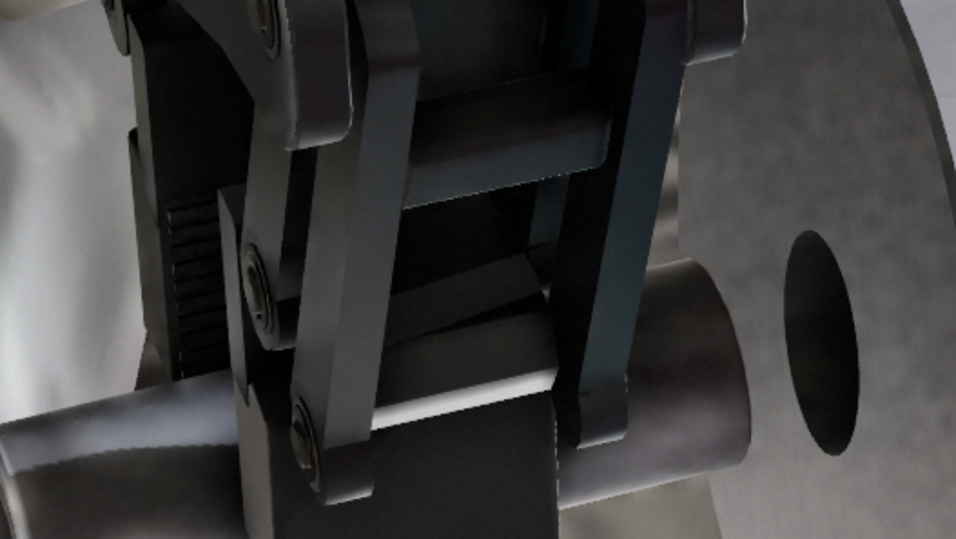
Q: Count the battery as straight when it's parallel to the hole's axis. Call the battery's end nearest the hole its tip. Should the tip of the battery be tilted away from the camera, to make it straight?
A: Yes

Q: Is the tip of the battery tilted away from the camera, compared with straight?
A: No

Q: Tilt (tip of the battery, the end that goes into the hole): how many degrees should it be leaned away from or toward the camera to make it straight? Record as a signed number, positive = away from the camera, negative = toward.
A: 3°

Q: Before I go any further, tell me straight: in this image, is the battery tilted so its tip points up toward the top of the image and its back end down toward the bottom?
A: Yes
